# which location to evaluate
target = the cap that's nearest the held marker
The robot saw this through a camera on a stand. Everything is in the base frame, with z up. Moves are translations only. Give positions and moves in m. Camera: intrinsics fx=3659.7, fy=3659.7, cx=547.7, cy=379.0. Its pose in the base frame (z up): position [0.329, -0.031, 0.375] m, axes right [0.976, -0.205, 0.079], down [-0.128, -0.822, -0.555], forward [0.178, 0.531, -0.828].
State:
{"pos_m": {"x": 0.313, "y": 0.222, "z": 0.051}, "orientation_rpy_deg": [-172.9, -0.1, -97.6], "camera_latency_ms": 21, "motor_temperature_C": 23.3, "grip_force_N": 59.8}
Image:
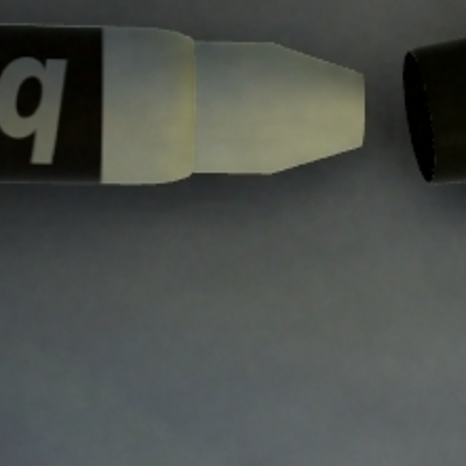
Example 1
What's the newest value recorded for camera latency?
21 ms
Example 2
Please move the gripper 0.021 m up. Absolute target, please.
{"x": 0.313, "y": 0.222, "z": 0.072}
